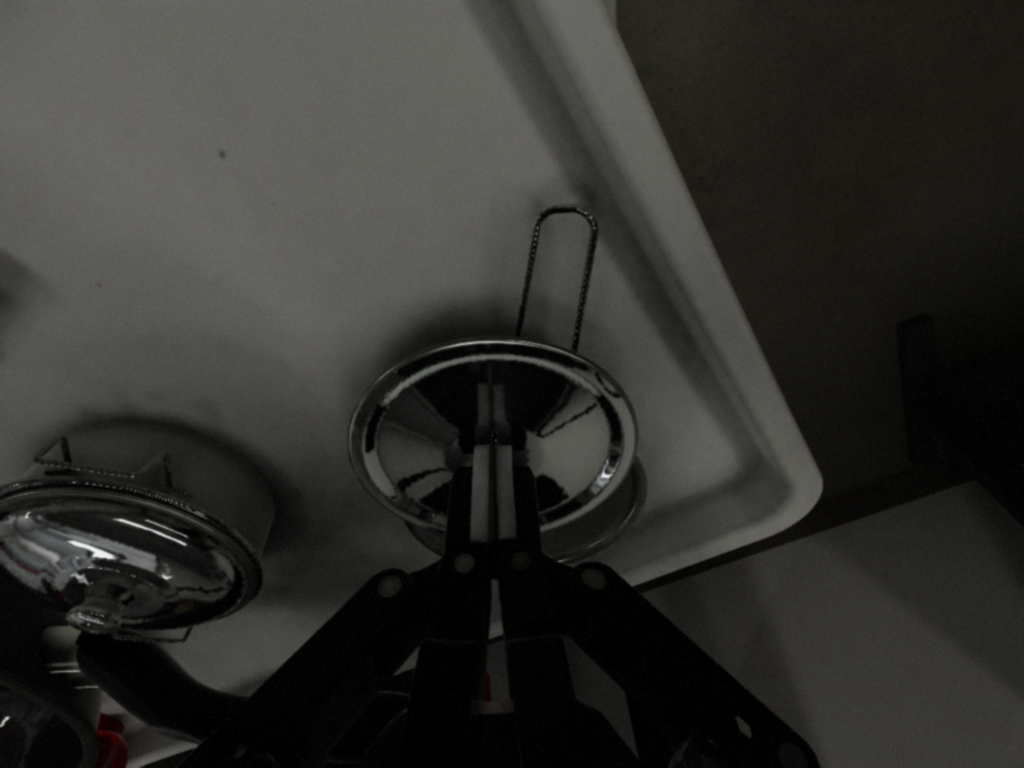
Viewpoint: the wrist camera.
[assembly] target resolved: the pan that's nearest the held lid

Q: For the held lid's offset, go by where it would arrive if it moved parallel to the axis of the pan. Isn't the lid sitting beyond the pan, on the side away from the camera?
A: No
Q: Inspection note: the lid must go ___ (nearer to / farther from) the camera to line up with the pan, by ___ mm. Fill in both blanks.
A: Farther from, 35.2 mm
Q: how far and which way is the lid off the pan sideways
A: 9.8 mm left
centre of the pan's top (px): (524, 506)
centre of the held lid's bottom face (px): (494, 451)
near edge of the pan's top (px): (521, 415)
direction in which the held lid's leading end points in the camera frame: [-0.05, -0.64, 0.77]
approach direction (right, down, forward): [-0.05, -0.63, 0.78]
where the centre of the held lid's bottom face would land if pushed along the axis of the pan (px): (494, 447)
